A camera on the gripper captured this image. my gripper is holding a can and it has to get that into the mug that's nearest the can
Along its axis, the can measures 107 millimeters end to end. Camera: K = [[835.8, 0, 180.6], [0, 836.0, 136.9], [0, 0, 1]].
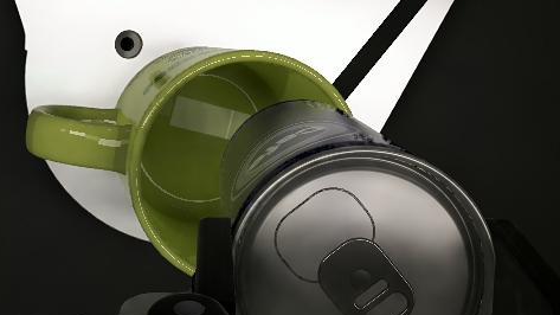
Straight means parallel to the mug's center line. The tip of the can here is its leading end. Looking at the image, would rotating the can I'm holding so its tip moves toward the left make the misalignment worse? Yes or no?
No
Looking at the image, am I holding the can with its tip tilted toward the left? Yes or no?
No
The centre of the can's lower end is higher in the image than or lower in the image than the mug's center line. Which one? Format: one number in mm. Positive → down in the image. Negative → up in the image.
-3.8
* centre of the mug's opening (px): (250, 171)
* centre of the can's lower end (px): (299, 178)
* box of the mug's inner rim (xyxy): [139, 60, 355, 279]
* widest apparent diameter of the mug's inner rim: 223 px
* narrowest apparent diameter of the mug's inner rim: 212 px
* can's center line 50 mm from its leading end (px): (320, 214)
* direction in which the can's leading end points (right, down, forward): [0.03, -0.13, 0.99]
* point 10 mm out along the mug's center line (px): (257, 176)
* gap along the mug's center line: 34.9 mm
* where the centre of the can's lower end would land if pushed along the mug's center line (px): (268, 160)
